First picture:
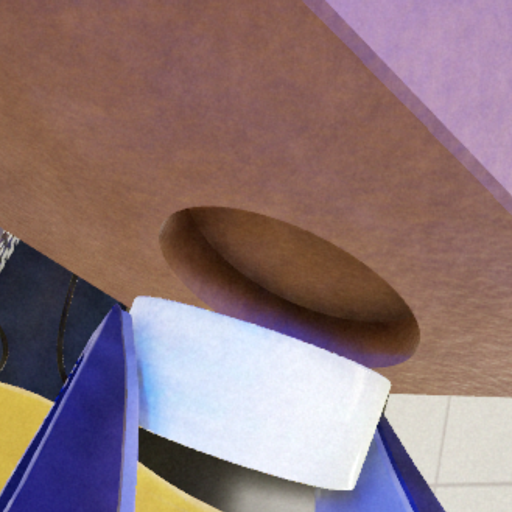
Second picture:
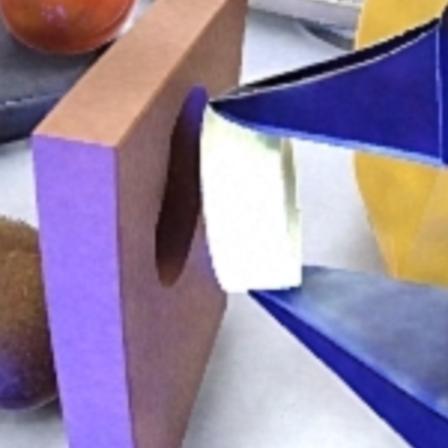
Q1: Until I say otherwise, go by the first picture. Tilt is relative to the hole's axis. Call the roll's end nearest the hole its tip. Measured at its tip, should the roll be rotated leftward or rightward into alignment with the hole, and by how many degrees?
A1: Rightward, 7°
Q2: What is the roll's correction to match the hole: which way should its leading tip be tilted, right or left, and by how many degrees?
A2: Right, 7 degrees
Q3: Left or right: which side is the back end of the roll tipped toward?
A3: Right
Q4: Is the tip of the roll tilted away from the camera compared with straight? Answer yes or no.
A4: no
